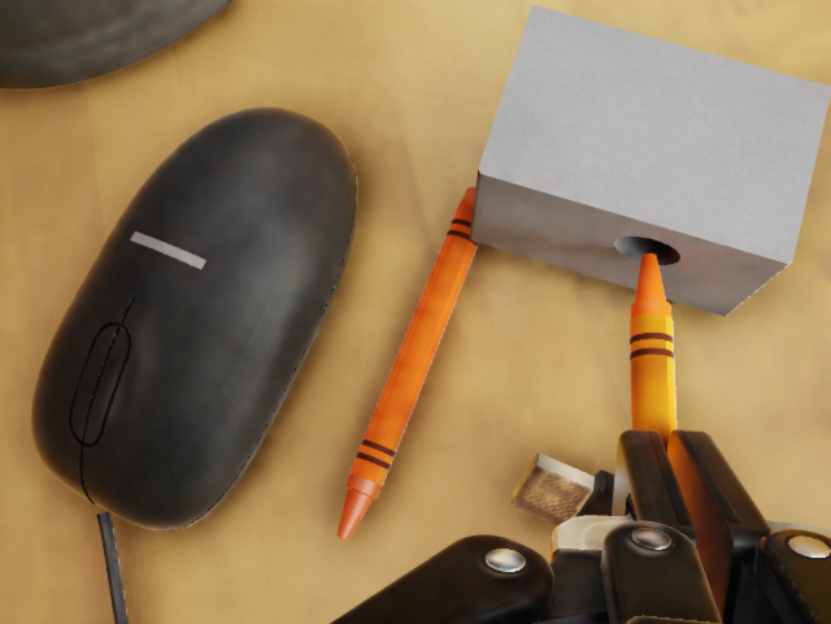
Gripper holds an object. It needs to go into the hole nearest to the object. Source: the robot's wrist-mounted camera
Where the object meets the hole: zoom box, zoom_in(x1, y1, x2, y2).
zoom_in(540, 210, 720, 390)
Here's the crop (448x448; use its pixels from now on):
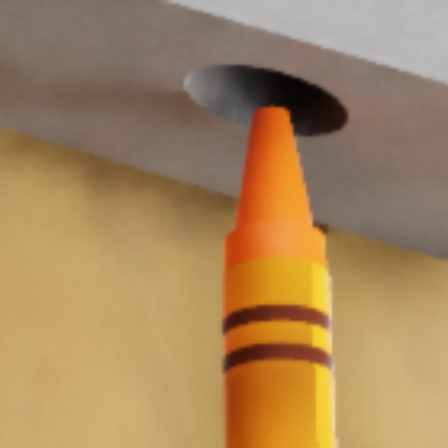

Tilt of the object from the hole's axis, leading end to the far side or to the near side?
Far side

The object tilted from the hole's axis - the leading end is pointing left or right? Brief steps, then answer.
Leading end at (270, 109)
20 mm back along its center line: (277, 351)
If it were straight, that would be at (205, 348)
The difference has a component of 69.7 px right
At about 13.6 px/mm, that's 69.7 / 13.6 = 5.1 mm
Its rear end leans asin(5.1 / 20) = 15° that way, so its leading end points left
So: Left

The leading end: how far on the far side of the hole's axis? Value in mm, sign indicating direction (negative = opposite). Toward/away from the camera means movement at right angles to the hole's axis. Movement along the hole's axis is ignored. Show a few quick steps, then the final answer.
Leading end at (270, 109), hole at (265, 101)
Gap along the axis ≈ 0.0 mm
Pushed straight in, it lands at (270, 109)
Its miss has a component of 7.0 px to the far side
Scale that way ≈ 4.81 px/mm
Offset = 7.0 / 4.81 = 1.5 mm
So: 1.5

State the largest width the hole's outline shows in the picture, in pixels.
169

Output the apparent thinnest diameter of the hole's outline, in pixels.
62

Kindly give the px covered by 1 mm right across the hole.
13.2

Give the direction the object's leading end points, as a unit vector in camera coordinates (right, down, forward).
[0.07, -0.93, 0.37]

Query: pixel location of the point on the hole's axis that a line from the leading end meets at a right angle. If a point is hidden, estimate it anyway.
(265, 101)

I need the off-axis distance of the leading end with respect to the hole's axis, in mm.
1.5
